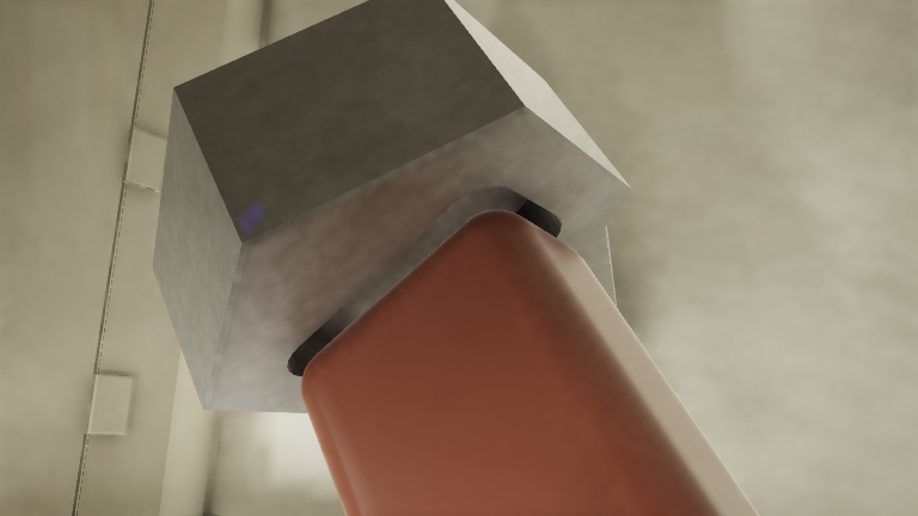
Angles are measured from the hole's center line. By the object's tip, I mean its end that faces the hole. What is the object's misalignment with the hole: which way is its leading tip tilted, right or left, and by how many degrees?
Right, 2 degrees
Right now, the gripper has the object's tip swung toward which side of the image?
Right
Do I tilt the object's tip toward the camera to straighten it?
Yes.
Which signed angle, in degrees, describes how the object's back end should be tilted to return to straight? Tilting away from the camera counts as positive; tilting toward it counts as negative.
+4°
